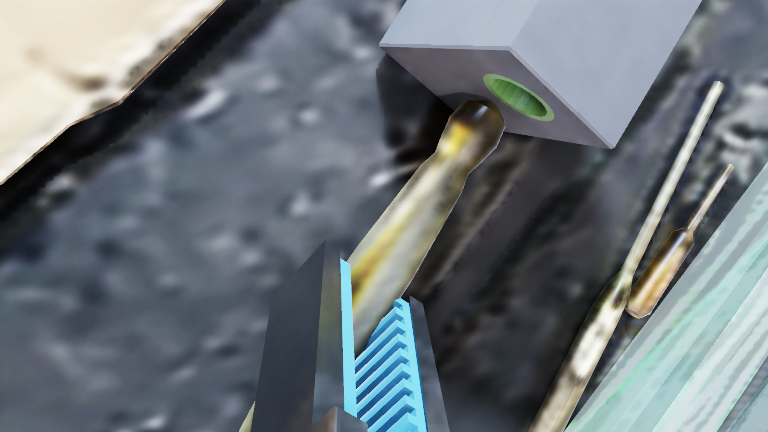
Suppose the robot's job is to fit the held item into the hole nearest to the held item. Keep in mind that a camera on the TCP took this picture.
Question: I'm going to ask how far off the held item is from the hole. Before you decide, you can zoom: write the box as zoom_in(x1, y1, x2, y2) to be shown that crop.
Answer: zoom_in(370, 30, 590, 250)
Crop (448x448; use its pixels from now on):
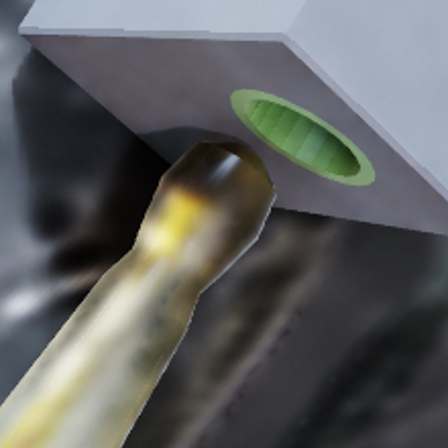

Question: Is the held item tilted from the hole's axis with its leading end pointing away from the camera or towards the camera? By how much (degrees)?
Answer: 0.9° towards

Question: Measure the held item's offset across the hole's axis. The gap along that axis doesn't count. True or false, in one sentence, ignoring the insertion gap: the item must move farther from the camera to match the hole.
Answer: False, it must not move farther from the camera.

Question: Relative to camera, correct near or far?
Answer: Near

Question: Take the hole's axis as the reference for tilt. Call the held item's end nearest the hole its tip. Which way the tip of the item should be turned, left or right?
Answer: It should be turned to the left.

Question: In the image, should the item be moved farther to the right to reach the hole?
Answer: Yes
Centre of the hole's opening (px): (301, 138)
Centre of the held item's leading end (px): (246, 154)
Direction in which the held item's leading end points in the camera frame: [0.57, -0.82, 0.10]
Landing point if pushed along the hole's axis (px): (253, 144)
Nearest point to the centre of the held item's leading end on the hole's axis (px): (295, 148)
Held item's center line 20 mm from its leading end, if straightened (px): (140, 327)
